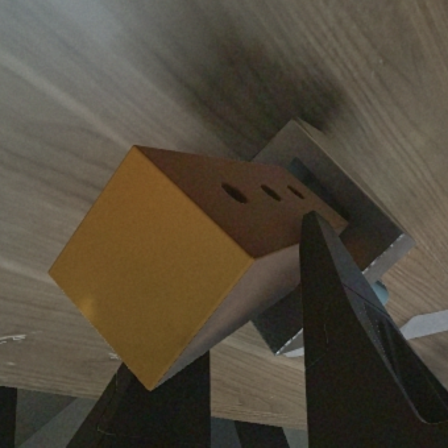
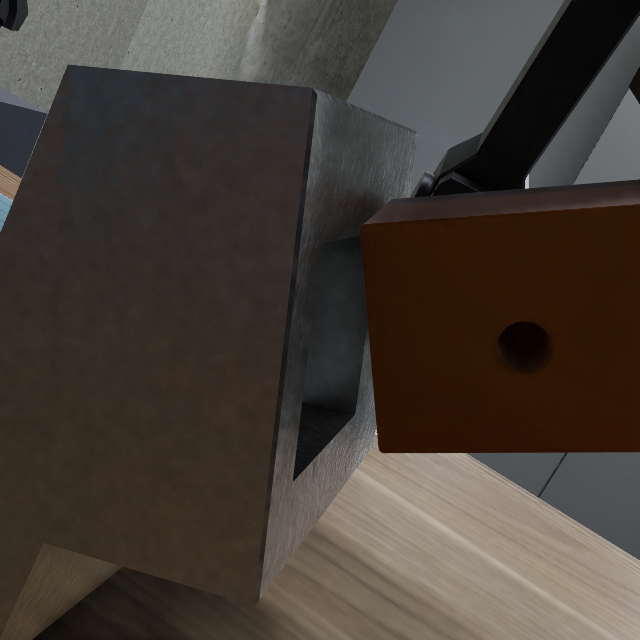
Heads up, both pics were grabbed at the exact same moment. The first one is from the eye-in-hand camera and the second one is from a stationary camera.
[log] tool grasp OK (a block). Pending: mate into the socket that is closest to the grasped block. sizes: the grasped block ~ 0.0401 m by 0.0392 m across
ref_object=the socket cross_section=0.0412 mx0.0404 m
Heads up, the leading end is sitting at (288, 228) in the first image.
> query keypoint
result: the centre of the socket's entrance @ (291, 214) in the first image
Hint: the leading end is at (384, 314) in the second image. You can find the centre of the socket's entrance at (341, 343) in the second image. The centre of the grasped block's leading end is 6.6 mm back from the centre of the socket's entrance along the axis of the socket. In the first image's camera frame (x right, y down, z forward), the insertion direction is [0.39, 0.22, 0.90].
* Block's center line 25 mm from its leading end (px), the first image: (268, 233)
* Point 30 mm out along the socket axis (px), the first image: (263, 203)
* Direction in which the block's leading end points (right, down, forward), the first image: [0.32, 0.01, 0.95]
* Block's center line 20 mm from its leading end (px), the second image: (492, 309)
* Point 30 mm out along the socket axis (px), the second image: (502, 373)
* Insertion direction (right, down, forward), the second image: [-0.95, -0.17, 0.27]
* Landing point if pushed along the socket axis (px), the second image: (350, 308)
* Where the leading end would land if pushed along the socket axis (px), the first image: (294, 230)

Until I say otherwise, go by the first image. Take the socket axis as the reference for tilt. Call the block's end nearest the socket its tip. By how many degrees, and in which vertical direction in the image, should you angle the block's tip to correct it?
10.0° down

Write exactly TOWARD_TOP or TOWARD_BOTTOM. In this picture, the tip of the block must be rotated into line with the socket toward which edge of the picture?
TOWARD_BOTTOM

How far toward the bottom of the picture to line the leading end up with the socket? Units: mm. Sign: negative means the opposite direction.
-6

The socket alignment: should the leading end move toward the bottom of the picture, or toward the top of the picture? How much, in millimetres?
6 mm up

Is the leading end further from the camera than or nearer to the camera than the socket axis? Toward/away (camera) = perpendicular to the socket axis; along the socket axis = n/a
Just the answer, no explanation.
Nearer

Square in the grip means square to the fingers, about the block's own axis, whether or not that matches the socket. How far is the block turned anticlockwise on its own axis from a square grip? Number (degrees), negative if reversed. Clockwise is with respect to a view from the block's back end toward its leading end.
25.4

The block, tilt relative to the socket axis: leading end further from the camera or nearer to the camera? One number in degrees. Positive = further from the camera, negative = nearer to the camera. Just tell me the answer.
8.2

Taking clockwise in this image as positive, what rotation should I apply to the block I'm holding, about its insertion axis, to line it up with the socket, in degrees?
+5.2°

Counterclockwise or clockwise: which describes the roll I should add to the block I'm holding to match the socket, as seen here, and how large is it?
Clockwise, 5.2°.

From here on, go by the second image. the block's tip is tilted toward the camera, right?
yes

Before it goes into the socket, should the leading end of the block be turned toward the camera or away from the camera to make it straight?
away
